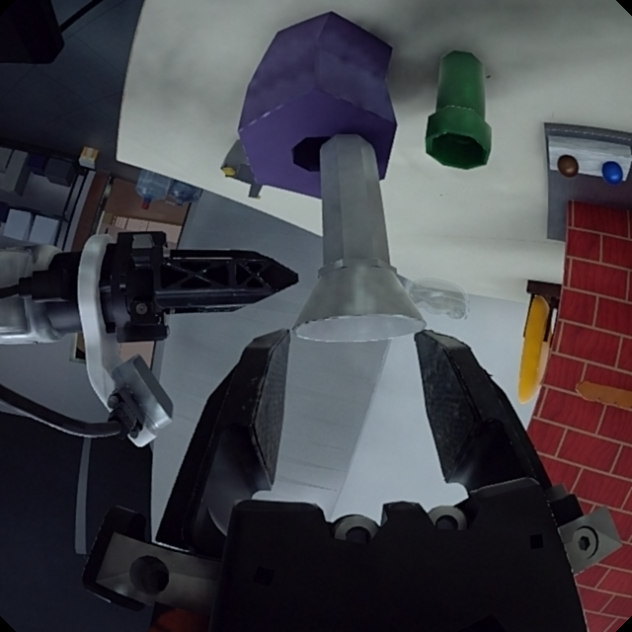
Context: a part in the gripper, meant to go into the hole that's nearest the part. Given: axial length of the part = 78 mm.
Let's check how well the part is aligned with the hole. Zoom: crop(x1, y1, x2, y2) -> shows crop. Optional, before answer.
crop(190, 90, 450, 350)
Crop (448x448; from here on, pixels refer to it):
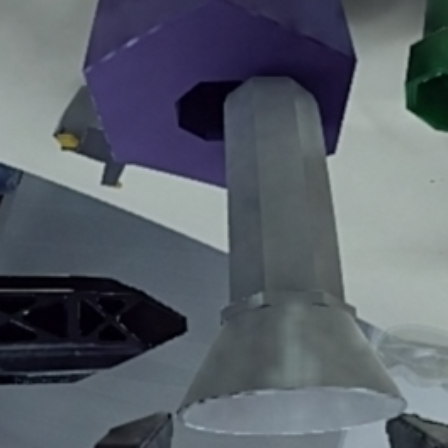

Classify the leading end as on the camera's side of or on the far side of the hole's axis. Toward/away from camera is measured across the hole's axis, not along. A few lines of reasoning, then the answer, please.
Leading end at (269, 105), hole at (222, 112)
Gap along the axis ≈ 0.6 mm
Pushed straight in, it lands at (268, 103)
Its miss has a component of 7.3 px towards the camera
Scale that way ≈ 2.6 px/mm
Offset = 7.3 / 2.6 = 2.8 mm
So: Camera's side

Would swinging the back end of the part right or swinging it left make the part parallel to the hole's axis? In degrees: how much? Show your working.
Leading end at (269, 105)
50 mm back along its center line: (284, 280)
If it were straight, that would be at (282, 283)
The difference has a component of 1.8 px right
At about 4.85 px/mm, that's 1.8 / 4.85 = 0.4 mm
Its back end leans asin(0.4 / 50) = 0° that way
So: 0°
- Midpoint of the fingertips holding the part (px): (288, 404)
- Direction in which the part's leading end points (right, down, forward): [-0.01, -0.97, 0.24]
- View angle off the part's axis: 45°
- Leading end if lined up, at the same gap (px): (222, 114)
